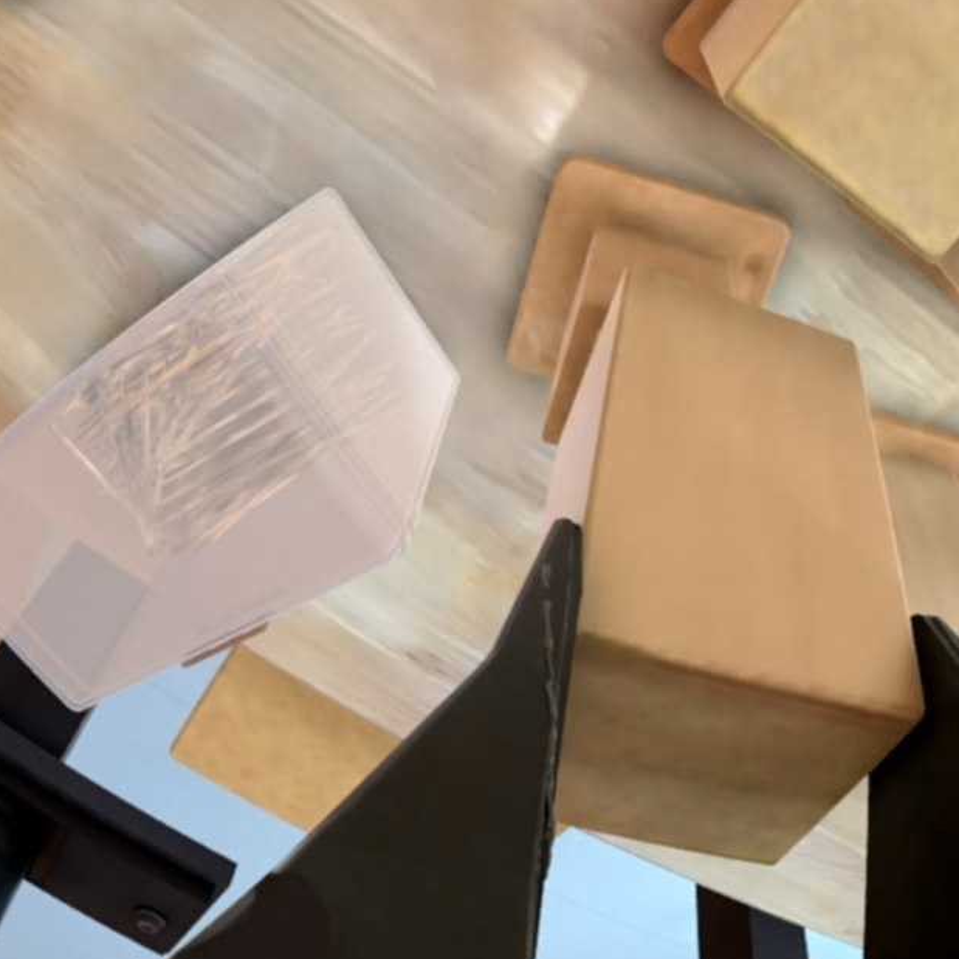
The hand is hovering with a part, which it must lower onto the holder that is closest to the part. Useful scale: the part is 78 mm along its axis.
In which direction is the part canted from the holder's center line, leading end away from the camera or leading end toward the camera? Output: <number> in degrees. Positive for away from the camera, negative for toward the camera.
-9

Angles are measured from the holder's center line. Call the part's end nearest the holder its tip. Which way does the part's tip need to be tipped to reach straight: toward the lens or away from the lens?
Away from the lens, by 9°.

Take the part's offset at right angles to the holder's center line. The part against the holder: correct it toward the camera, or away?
away

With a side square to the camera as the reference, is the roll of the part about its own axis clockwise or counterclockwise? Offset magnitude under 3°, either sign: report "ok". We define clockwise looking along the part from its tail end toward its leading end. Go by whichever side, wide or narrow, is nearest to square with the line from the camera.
Clockwise

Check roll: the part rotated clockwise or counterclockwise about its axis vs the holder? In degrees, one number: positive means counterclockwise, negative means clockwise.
-3

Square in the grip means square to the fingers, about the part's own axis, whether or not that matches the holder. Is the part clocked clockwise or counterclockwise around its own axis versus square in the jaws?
Clockwise

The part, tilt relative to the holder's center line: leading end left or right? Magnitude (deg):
3° right

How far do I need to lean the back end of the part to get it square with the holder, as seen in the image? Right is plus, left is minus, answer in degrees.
3°

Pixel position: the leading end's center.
(701, 396)

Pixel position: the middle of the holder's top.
(640, 396)

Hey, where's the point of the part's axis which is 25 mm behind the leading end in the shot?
(698, 487)

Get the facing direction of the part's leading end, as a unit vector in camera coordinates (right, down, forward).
[0.03, -0.62, 0.79]

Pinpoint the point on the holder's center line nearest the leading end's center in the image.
(639, 412)

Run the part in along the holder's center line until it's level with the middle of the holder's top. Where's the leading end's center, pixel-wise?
(699, 380)

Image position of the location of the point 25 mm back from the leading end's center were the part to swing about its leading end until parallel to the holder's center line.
(707, 468)

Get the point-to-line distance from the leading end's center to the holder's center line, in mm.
11.5
